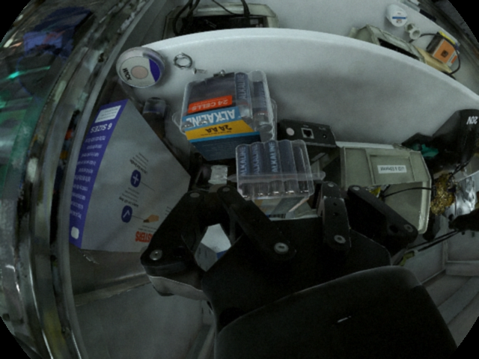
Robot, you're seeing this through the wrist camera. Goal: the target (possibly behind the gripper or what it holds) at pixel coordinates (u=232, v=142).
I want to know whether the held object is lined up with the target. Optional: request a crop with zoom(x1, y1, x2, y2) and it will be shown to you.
zoom(100, 0, 360, 260)
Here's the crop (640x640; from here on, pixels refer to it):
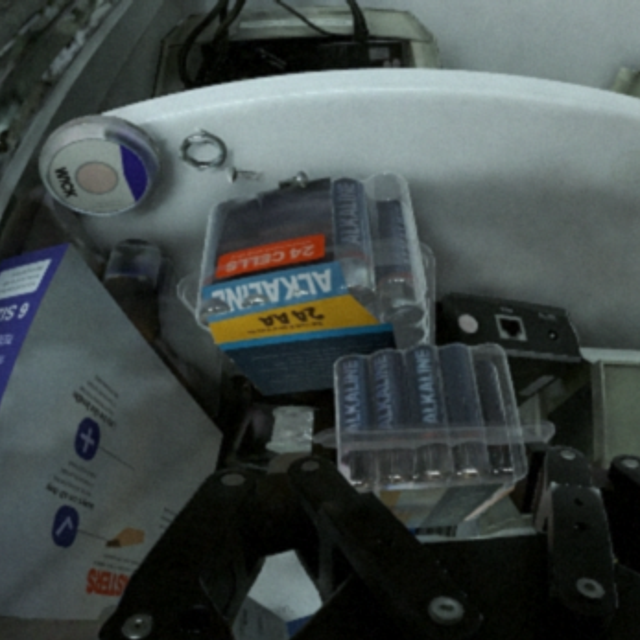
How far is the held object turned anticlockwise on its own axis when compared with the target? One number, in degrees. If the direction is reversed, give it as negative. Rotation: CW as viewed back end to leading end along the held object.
-9
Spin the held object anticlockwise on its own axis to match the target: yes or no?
Yes
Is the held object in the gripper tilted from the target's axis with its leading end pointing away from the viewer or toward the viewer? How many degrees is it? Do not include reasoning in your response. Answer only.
5° away
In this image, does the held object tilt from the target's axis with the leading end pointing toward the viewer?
No
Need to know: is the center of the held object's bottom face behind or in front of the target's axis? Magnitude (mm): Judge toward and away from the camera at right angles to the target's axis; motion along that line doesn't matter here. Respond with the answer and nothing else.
9 mm behind
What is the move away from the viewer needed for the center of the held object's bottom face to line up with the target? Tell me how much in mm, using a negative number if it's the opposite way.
-9
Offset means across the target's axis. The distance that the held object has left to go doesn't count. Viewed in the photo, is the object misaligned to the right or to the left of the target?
Right
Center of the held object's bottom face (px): [411, 390]
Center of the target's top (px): [325, 351]
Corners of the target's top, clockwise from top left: [189, 318], [424, 281], [426, 379], [263, 397]
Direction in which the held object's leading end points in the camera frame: [-0.04, -0.93, 0.37]
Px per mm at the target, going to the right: 2.8
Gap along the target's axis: 14 mm
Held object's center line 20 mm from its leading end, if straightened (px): [417, 443]
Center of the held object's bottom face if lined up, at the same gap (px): [327, 388]
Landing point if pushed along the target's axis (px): [407, 355]
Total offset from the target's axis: 31 mm
